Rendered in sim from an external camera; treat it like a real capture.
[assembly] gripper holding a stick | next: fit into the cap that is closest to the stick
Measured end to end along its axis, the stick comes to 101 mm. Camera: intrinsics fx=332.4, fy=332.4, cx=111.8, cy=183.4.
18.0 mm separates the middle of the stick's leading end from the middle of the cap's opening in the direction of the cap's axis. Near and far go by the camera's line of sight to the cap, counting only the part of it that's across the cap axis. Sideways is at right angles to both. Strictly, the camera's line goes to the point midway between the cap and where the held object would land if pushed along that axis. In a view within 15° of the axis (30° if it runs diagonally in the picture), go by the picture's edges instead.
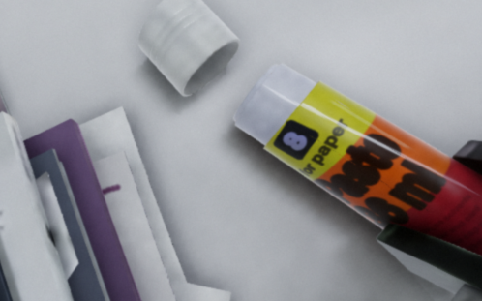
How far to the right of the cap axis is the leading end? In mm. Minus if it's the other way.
5.5

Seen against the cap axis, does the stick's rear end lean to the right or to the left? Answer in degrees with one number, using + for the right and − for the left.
13
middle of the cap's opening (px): (210, 69)
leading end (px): (253, 92)
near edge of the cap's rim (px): (203, 62)
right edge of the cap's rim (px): (238, 42)
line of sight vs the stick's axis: 84 degrees
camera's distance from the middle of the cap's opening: 14.5 cm
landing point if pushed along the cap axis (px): (222, 59)
